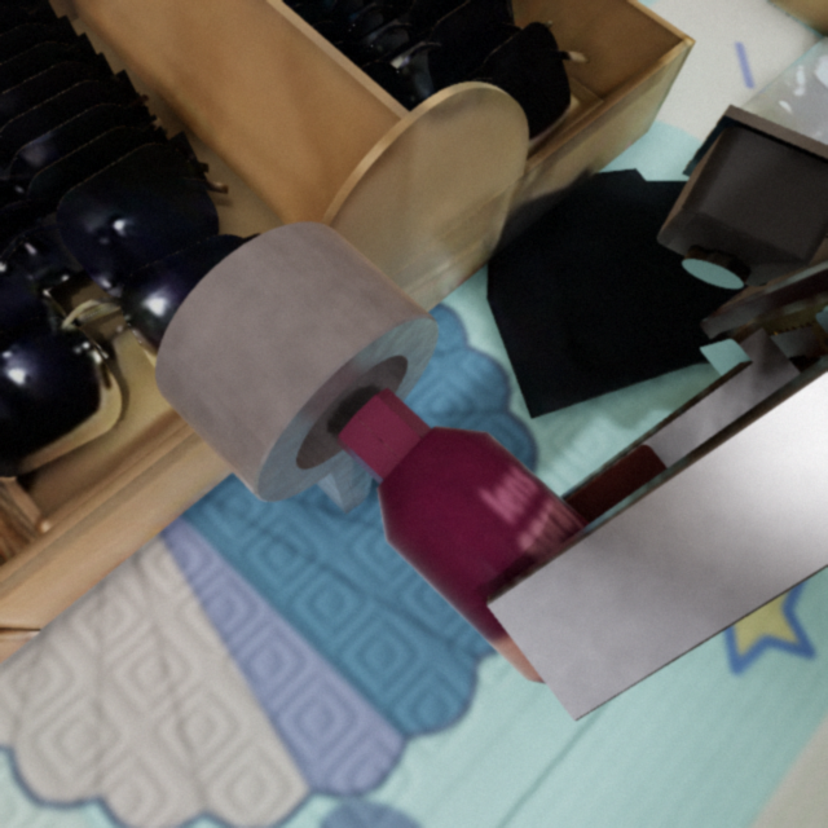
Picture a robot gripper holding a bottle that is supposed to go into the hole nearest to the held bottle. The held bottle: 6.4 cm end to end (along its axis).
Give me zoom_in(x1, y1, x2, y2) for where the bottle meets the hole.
zoom_in(210, 270, 580, 640)
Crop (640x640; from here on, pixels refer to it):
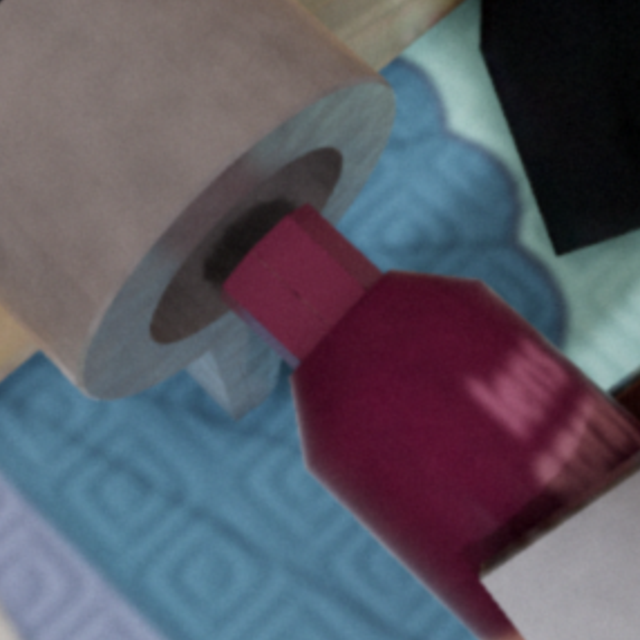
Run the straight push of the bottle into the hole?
No. Swing the bottle's back end 7.7 deg closer to the camera, pivoting on its leading end. Shift the bottle 3.4 mm farther from the camera. Then guide it straight in.
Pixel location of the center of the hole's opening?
(250, 247)
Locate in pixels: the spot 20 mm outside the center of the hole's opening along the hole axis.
(363, 357)
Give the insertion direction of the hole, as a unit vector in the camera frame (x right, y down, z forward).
[-0.71, -0.67, 0.21]
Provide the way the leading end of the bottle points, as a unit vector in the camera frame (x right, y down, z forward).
[-0.73, -0.68, 0.08]
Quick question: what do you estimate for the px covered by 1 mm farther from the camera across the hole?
2.3
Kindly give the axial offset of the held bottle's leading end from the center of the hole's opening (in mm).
2.4 mm
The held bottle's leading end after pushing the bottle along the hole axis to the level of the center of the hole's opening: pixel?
(249, 237)
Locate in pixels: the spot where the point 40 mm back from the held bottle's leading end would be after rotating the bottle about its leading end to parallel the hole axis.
(505, 484)
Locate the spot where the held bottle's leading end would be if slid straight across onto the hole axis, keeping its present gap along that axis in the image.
(263, 260)
